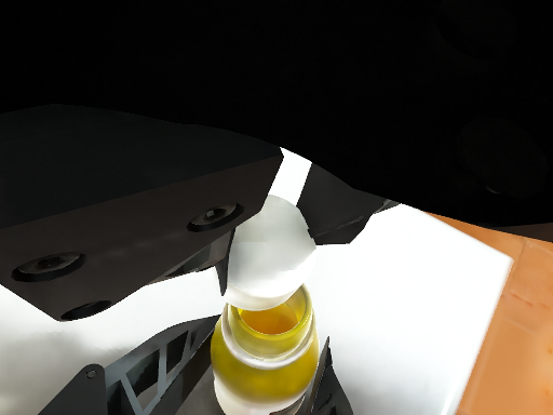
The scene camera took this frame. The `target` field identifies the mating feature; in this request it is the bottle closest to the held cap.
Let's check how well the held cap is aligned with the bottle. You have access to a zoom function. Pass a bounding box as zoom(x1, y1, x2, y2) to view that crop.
zoom(160, 190, 360, 390)
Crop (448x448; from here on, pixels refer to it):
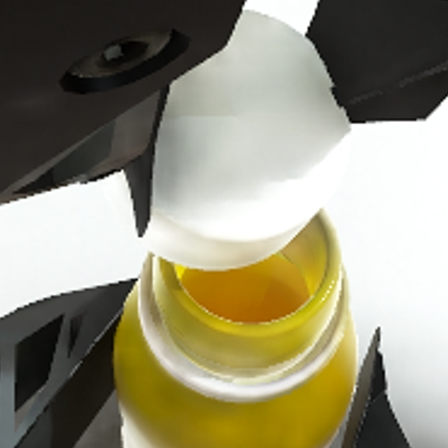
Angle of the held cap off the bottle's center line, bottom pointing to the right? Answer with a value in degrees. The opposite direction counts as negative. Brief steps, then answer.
Bottom at (212, 156)
10 mm back along its center line: (224, 132)
If it were straight, that would be at (214, 115)
The difference has a component of 11.1 px to the right
At about 7.72 px/mm, that's 11.1 / 7.72 = 1.4 mm
Its tail end leans asin(1.4 / 10) = 8° that way, so its bottom points to the left
=> -8
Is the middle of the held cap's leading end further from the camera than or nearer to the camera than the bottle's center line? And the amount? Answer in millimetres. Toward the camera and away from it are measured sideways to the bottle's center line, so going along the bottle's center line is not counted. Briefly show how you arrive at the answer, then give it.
Bottom at (212, 156), bottle at (244, 244)
Gap along the axis ≈ 8.9 mm
Pushed straight on, it lands at (210, 189)
Its miss has a component of 51.2 px further from the camera
Scale that way ≈ 6.23 px/mm
Offset = 51.2 / 6.23 = 8.2 mm
=> 8.2 mm further
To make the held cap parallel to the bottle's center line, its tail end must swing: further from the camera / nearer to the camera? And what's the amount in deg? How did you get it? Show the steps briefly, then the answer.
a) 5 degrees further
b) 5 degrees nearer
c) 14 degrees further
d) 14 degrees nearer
Bottom at (212, 156)
10 mm back along its center line: (224, 132)
If it were straight, that would be at (214, 115)
The difference has a component of 15.1 px nearer to the camera
At about 6.39 px/mm, that's 15.1 / 6.39 = 2.4 mm
Its tail end leans asin(2.4 / 10) = 14° that way, so its bottom points further from the camera
=> c
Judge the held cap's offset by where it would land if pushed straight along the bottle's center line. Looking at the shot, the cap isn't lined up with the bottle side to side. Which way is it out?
Left
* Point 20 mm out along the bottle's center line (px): (254, 168)
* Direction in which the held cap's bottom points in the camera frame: [-0.20, 0.42, 0.89]
